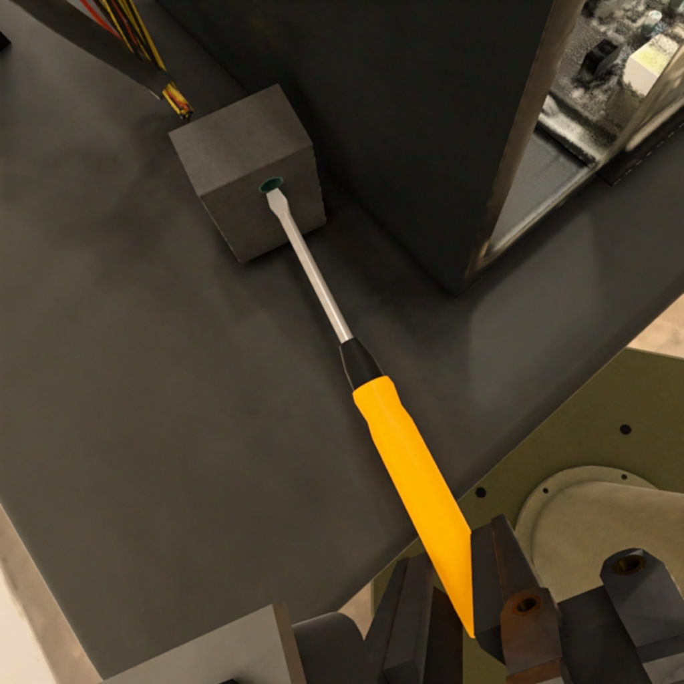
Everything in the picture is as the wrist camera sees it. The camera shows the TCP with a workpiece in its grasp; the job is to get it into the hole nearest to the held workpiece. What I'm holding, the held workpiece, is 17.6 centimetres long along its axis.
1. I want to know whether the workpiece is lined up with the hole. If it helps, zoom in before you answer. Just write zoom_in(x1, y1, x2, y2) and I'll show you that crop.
zoom_in(230, 150, 330, 250)
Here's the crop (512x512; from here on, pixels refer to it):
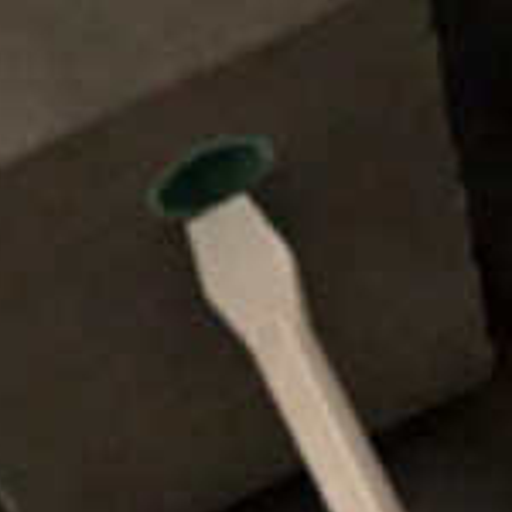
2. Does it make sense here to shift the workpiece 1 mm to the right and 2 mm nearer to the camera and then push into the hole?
Yes. It's already straight, so go ahead.
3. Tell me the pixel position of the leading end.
[217, 211]
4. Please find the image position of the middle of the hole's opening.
[211, 177]
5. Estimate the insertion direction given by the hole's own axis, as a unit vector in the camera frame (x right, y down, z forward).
[-0.45, -0.86, 0.26]
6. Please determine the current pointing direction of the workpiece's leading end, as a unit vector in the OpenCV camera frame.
[-0.43, -0.86, 0.29]
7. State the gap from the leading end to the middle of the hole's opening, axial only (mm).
2 mm
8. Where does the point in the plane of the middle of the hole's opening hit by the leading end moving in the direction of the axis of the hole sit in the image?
[207, 193]
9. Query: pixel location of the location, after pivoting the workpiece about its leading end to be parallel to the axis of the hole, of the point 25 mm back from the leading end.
[347, 459]
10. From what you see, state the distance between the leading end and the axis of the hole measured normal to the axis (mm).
2 mm
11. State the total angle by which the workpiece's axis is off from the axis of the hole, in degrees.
2 degrees
